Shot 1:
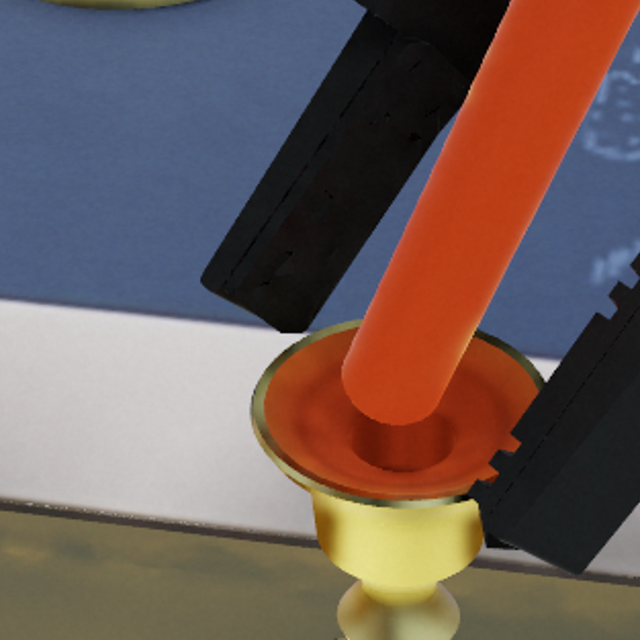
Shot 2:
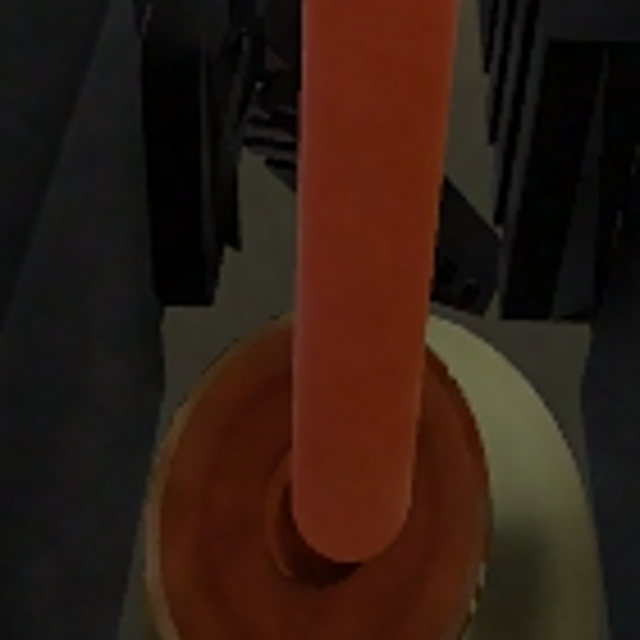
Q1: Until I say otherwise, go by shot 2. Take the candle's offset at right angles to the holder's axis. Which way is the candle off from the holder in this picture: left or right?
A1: right

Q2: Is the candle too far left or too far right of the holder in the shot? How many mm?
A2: Right, 3.9 mm

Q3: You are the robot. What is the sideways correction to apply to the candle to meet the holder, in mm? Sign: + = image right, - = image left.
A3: -3.9 mm

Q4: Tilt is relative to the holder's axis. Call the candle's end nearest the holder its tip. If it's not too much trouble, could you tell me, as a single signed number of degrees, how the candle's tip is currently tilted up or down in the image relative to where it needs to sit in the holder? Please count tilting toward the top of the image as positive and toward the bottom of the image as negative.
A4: -20°

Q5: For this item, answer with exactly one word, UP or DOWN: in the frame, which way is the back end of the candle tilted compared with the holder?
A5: UP

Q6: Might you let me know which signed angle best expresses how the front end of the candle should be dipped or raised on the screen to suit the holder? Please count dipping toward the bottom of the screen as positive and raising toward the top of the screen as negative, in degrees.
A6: -20°

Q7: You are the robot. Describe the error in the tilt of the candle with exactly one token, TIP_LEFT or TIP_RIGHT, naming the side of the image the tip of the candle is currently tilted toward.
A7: TIP_LEFT
